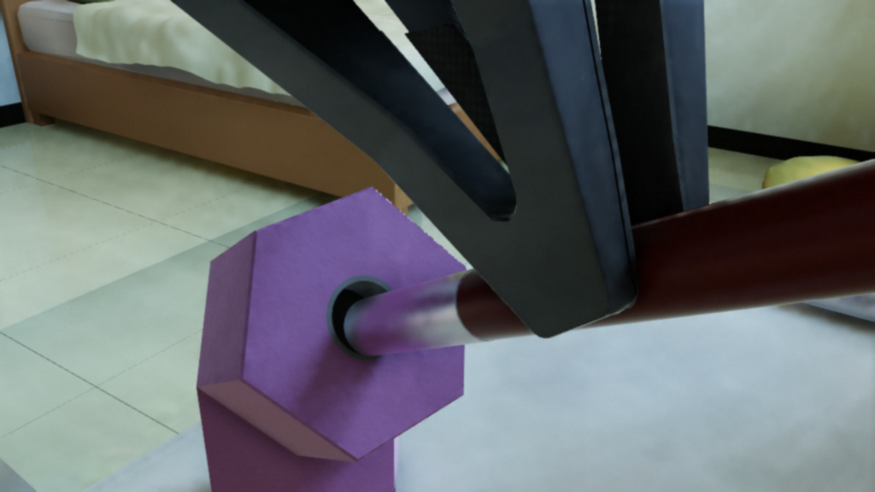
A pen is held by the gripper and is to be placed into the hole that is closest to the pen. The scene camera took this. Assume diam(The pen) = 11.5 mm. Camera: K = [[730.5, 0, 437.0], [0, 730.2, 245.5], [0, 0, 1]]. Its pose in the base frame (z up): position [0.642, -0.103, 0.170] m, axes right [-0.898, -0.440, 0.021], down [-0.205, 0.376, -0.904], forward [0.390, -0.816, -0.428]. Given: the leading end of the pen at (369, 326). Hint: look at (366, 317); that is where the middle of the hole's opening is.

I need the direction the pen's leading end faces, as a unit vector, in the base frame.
[0.75, -0.39, -0.53]
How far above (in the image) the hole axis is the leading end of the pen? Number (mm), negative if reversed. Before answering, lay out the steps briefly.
Leading end at (369, 326), hole at (366, 317)
Gap along the axis ≈ 0.2 mm
Pushed straight in, it lands at (368, 327)
Its miss has a component of 10.0 px down in the image
Scale that way ≈ 4.98 px/mm
Offset = 10.0 / 4.98 = 2.0 mm
Answer: -2.0
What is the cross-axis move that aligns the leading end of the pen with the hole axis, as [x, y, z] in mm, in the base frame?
[0.9, -0.6, 1.7]
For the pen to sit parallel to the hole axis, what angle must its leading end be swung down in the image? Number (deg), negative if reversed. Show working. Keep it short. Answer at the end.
Leading end at (369, 326)
50 mm back along its center line: (521, 296)
If it were straight, that would be at (522, 290)
The difference has a component of 6.3 px down in the image
At about 6.98 px/mm, that's 6.3 / 6.98 = 0.9 mm
Its rear end leans asin(0.9 / 50) = 1° that way, so its leading end points up in the image
Answer: +1
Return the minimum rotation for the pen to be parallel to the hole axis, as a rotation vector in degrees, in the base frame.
[1, 1, 0]
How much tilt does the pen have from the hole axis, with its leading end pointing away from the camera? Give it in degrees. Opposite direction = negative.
0
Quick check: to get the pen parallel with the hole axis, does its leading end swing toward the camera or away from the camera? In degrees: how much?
0°
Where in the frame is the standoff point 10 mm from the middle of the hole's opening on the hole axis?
(389, 311)
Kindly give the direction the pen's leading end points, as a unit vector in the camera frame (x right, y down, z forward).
[-0.52, 0.18, 0.84]
